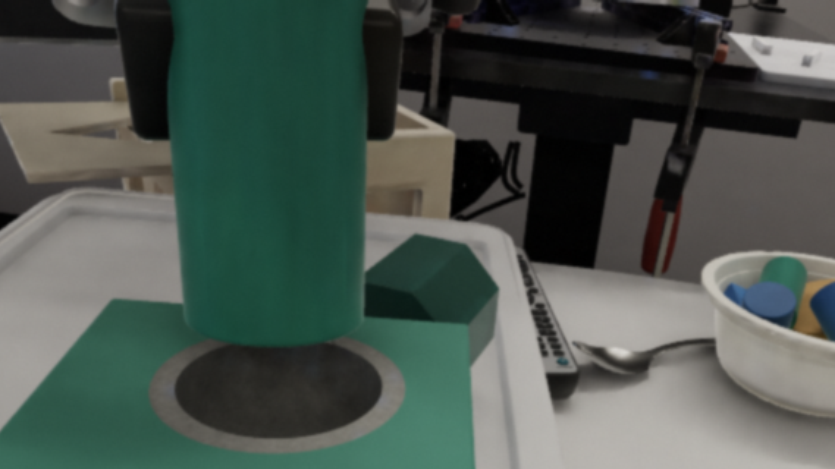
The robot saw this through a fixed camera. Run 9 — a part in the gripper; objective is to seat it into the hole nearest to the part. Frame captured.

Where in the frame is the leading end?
[276, 318]

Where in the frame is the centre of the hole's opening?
[281, 383]

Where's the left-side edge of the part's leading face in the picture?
[184, 318]

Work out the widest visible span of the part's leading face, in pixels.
179 px

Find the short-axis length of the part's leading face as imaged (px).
56 px

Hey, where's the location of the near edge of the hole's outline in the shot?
[283, 438]

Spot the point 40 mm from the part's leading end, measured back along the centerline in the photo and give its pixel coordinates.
[267, 61]

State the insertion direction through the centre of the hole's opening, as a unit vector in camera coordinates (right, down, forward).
[-0.10, 0.84, 0.53]

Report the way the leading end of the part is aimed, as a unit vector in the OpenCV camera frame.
[-0.08, 0.90, 0.42]

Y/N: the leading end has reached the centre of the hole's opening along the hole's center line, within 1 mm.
no

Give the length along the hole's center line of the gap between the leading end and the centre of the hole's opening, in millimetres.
10.8 mm

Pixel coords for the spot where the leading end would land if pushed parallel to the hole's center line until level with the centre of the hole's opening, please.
[278, 374]

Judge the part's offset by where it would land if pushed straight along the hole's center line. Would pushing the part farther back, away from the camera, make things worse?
Yes

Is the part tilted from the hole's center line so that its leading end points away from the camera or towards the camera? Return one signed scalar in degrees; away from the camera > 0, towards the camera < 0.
-7

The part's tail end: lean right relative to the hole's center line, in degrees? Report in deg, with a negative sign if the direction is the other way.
0
